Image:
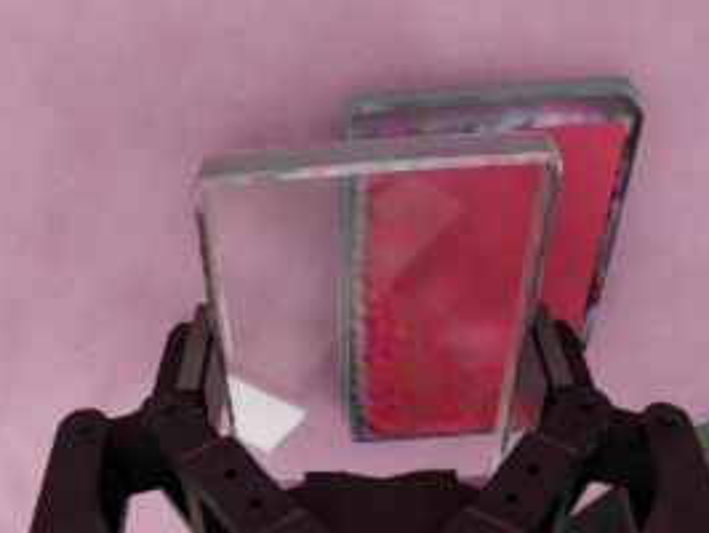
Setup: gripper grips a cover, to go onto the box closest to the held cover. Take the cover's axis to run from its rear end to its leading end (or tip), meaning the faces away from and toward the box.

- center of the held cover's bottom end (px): (370, 341)
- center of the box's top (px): (478, 303)
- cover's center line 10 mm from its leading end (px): (371, 369)
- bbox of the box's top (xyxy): [343, 116, 646, 445]
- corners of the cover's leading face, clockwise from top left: (188, 132), (555, 132), (490, 478), (246, 483)
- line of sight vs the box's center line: 44 deg
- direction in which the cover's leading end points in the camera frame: [-0.07, -0.68, 0.73]
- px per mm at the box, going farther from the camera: 2.5
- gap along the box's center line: 1.6 cm
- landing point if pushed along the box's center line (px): (365, 303)

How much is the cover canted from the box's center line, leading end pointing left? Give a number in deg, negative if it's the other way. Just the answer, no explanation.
-3

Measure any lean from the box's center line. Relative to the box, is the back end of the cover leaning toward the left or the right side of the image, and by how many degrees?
Toward the left side, 3 degrees

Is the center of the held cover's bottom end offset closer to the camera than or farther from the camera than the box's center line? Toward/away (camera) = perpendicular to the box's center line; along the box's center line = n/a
closer

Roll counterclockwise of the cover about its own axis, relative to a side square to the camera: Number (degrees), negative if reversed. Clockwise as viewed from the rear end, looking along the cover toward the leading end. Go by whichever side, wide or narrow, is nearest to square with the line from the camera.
-2
